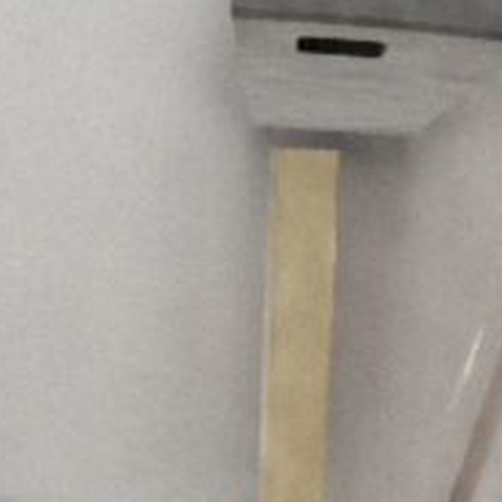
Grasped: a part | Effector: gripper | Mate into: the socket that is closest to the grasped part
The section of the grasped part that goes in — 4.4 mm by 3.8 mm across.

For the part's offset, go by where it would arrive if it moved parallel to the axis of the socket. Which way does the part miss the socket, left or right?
left
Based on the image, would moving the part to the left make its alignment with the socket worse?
Yes
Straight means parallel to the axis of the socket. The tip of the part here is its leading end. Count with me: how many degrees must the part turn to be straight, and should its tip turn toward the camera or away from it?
7 degrees, away from the camera.
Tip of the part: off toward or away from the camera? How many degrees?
Toward, 7°
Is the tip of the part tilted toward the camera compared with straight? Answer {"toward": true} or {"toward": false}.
{"toward": true}
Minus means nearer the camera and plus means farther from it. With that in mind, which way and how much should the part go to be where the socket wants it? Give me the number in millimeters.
-2.5 mm
